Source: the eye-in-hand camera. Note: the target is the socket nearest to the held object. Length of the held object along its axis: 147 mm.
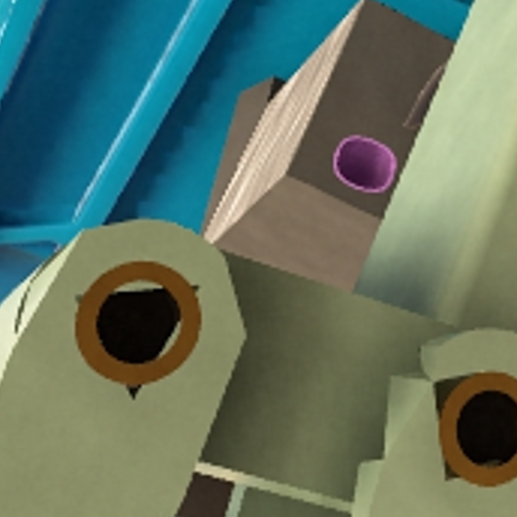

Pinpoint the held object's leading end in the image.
[406, 127]

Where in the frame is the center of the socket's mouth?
[365, 164]

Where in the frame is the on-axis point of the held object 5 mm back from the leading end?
[420, 116]

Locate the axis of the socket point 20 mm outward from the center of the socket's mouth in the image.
[413, 123]

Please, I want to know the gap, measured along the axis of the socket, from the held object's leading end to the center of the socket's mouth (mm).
31.3 mm

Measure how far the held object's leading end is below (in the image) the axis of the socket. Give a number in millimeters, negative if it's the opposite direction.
5.3

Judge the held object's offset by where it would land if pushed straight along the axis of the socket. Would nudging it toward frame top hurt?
No
